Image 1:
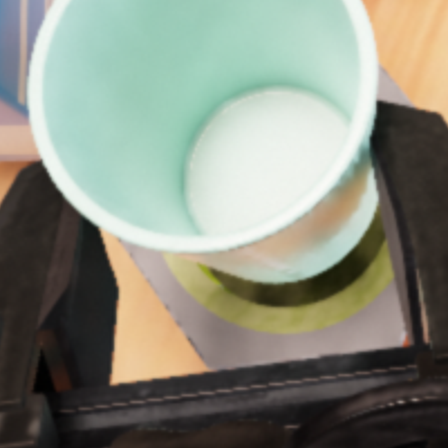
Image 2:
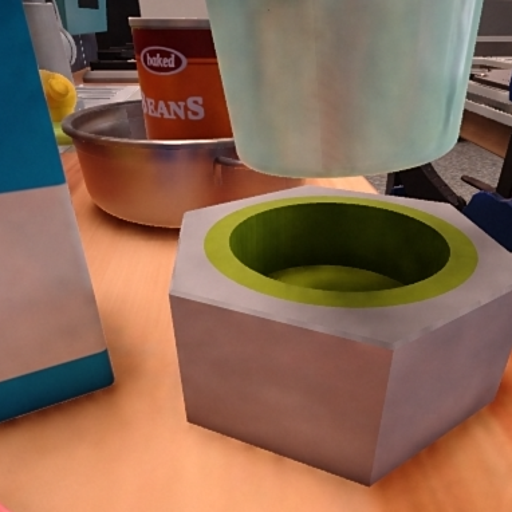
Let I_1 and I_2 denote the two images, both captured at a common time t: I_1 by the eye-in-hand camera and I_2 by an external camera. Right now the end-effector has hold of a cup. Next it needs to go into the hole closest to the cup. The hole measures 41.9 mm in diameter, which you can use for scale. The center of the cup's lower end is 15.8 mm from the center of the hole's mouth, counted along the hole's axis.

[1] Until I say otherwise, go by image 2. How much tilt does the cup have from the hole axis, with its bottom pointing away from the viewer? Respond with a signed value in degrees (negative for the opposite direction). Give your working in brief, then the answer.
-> If it were straight, the cup would be seen about 77° from end-on
It's seen about 78° from end-on
Its top leans 78 - 77 = 1° away from the viewer, so its bottom points toward the viewer
Final answer: -1

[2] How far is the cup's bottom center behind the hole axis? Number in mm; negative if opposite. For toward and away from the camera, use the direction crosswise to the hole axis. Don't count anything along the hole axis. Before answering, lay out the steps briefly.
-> Bottom at (343, 152), hole at (337, 238)
Gap along the axis ≈ 15.8 mm
Pushed straight in, it lands at (336, 236)
Its miss has a component of 1.6 px away from the viewer
Scale that way ≈ 2.03 px/mm
Offset = 1.6 / 2.03 = 0.8 mm
Final answer: 0.8
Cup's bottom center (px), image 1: (277, 179)
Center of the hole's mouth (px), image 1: (282, 195)
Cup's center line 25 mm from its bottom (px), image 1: (252, 146)
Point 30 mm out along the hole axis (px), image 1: (267, 171)
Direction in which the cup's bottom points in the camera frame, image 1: [0.23, 0.34, 0.91]
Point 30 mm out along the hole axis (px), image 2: (351, 60)
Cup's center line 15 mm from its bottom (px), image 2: (342, 54)
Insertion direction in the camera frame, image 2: [0.00, 0.83, 0.55]
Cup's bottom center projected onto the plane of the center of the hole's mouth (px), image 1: (284, 191)

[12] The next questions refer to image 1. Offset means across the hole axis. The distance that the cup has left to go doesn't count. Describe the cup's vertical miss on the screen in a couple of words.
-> Too far up
